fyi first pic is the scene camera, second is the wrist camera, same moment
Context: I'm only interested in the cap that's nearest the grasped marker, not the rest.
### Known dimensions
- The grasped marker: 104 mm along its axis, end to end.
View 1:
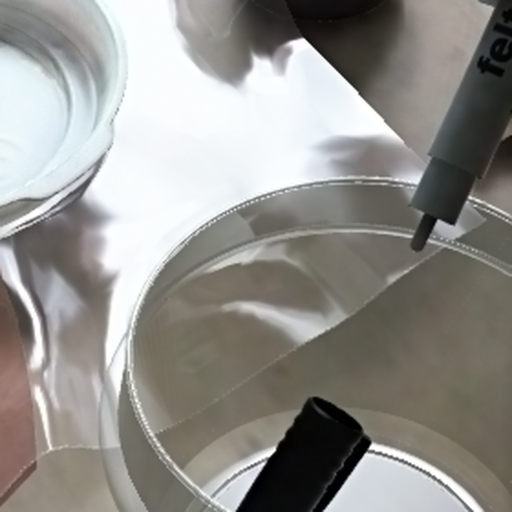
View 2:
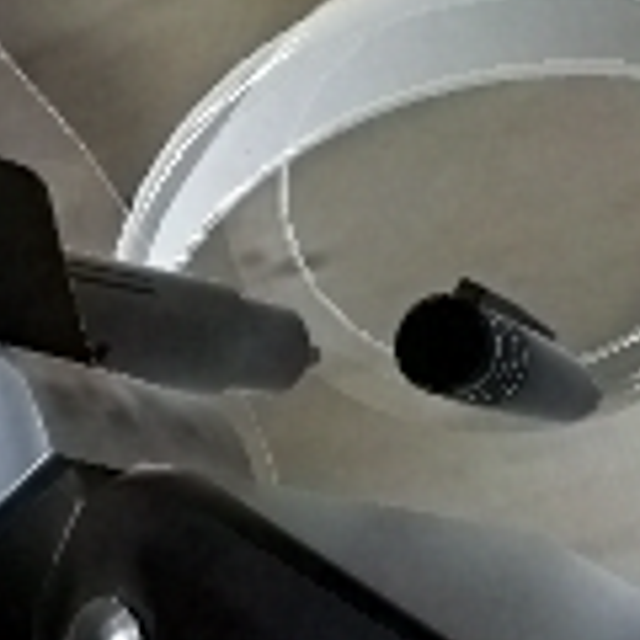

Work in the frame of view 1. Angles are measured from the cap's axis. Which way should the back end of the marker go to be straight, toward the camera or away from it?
Toward the camera, by 7°.

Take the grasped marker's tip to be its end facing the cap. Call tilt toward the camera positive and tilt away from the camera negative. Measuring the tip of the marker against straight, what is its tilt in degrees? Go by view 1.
+7°

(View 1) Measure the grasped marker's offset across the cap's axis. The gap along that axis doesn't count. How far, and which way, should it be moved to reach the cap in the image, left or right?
4.7 mm right

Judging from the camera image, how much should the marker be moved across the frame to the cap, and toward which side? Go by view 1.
4.7 mm toward the right

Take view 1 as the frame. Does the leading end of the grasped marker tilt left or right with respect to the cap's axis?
Right

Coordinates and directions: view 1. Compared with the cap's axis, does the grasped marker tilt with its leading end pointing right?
Yes

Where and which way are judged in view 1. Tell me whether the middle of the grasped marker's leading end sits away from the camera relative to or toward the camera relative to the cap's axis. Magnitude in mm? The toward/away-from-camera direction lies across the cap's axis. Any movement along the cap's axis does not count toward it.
Toward, 4.8 mm
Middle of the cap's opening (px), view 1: x=337, y=414
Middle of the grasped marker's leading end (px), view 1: x=414, y=251
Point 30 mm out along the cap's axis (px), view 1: x=425, y=281
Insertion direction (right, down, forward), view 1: [-0.51, 0.83, 0.25]
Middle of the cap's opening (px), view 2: x=441, y=343
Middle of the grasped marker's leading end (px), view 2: x=316, y=356
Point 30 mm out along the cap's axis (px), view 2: x=329, y=299
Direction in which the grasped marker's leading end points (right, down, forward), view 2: [0.74, 0.15, 0.65]
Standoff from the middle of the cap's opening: 34.2 mm
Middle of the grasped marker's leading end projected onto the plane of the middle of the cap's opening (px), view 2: x=447, y=398
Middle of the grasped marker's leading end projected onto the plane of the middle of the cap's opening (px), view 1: x=313, y=404

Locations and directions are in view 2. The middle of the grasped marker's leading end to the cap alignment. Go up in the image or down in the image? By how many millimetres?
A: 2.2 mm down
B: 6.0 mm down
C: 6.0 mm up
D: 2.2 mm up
C

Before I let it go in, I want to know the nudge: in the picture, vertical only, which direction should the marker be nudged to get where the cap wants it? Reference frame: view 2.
Up
